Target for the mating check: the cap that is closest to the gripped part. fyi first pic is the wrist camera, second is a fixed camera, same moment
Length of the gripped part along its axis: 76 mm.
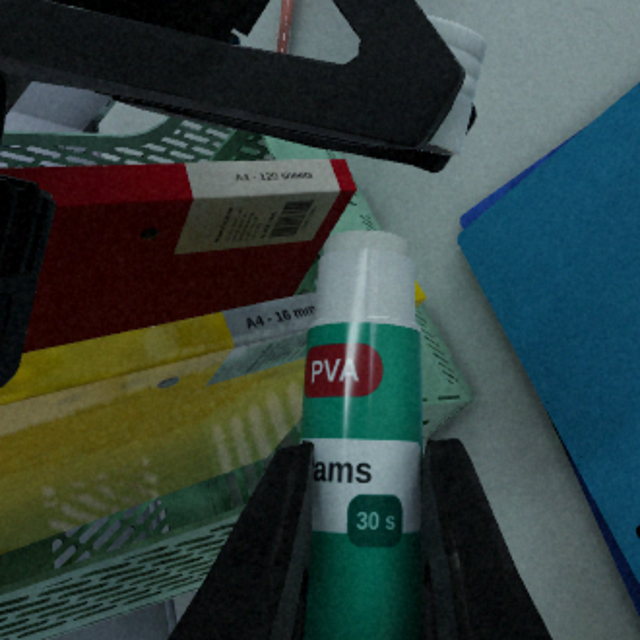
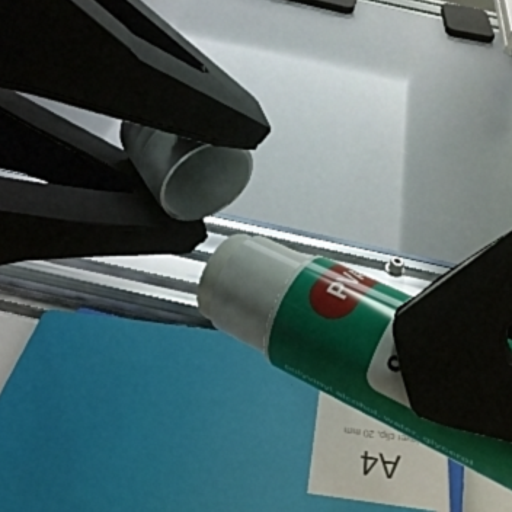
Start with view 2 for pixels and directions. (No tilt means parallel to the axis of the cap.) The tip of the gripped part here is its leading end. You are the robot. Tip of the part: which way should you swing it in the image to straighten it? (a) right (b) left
a

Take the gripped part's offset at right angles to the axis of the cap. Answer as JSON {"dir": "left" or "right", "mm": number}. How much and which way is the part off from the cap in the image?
{"dir": "left", "mm": 7.2}

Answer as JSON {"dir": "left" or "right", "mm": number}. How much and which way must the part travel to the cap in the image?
{"dir": "right", "mm": 7.2}

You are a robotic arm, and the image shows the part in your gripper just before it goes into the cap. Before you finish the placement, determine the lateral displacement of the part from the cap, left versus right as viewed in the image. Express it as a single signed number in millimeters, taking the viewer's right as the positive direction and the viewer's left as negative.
-7.2 mm
